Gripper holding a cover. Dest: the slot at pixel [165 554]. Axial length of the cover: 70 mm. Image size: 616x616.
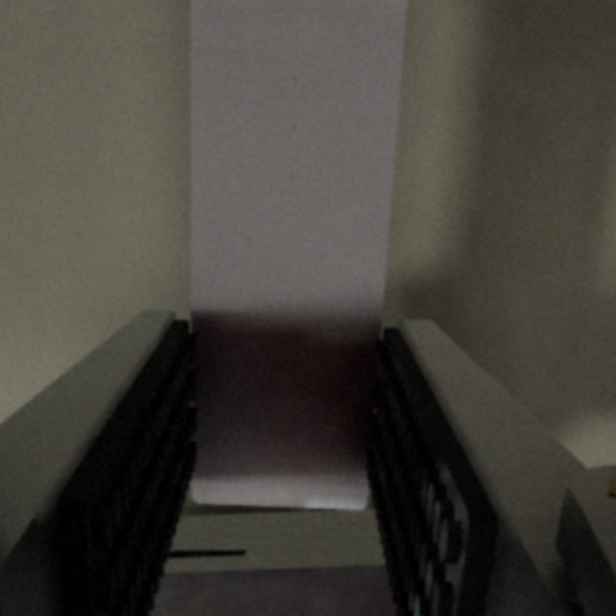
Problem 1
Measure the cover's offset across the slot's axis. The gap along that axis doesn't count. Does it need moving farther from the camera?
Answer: Yes.

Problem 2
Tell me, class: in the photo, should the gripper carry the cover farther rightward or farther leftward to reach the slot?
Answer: It should carry it farther leftward.

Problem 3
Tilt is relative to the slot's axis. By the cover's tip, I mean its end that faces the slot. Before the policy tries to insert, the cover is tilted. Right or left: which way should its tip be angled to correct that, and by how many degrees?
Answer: Right, 4.7 degrees

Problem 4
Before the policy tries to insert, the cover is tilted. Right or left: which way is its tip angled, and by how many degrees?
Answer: Left, 4.7 degrees

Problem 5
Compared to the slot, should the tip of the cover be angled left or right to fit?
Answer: Right.
